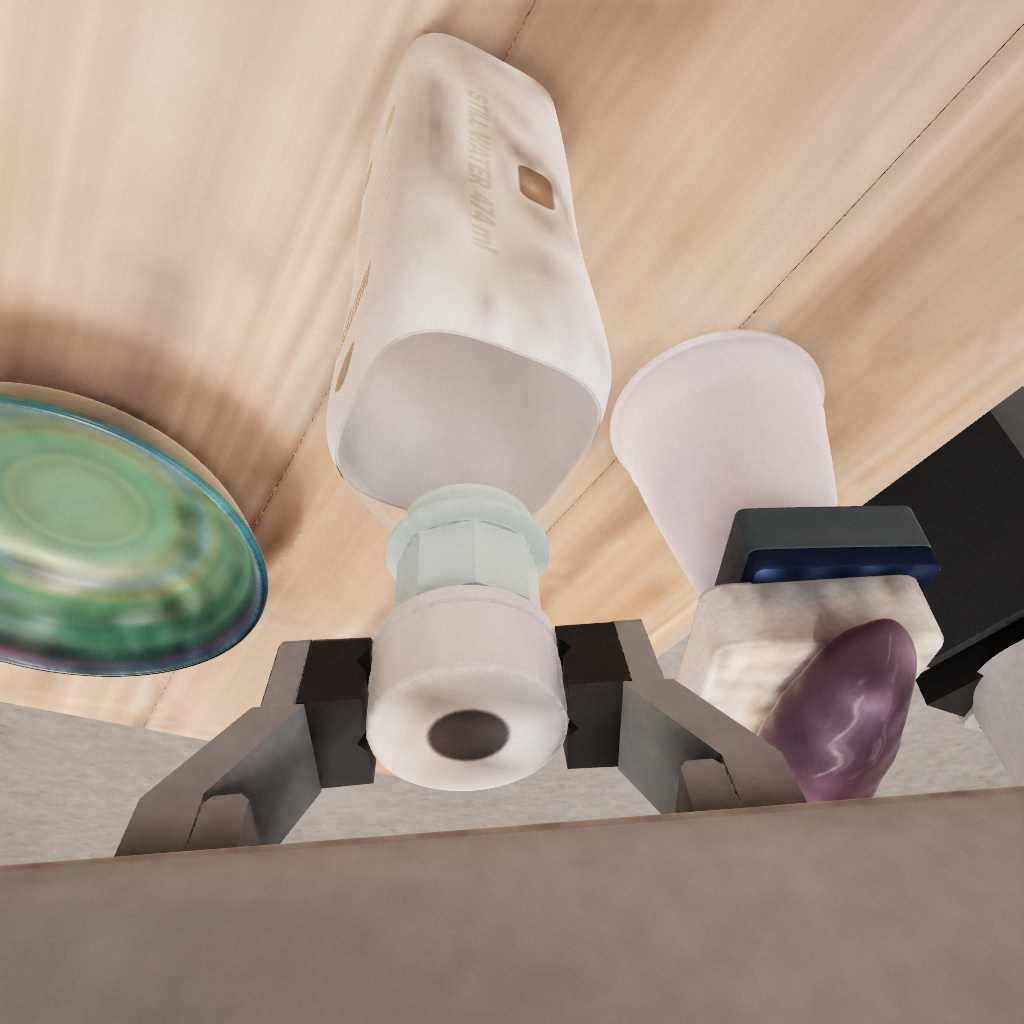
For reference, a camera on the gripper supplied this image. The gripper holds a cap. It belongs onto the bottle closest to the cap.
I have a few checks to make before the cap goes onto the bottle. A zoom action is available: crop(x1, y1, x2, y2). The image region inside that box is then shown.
crop(310, 540, 630, 860)
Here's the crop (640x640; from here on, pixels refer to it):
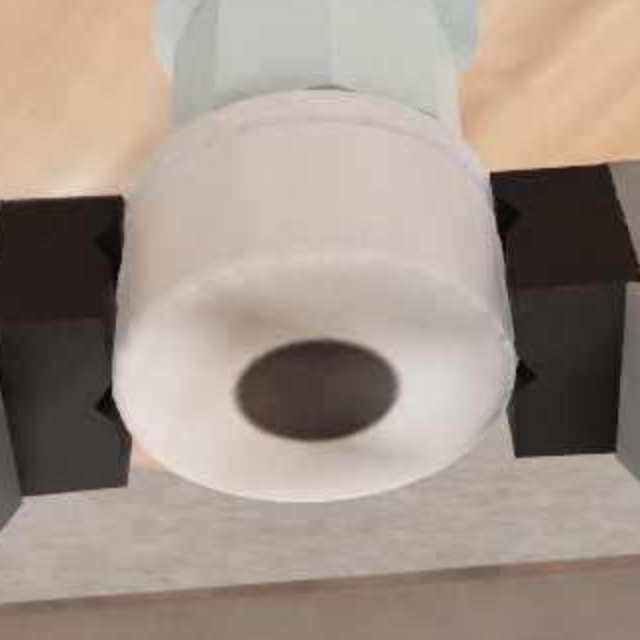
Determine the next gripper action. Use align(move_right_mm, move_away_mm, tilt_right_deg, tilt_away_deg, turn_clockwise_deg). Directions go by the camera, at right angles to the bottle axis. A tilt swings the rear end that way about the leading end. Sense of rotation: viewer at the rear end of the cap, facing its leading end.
align(0.7, 0.4, -1, 10, 0)
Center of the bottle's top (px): (317, 173)
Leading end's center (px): (310, 221)
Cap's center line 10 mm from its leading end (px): (314, 314)
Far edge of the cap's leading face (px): (313, 338)
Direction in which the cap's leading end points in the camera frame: [-0.08, -0.61, 0.79]
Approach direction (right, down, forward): [-0.05, -0.74, 0.67]
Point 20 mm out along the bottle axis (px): (320, 385)
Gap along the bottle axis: 5.1 mm
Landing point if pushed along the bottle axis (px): (310, 170)
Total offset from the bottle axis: 0.8 mm
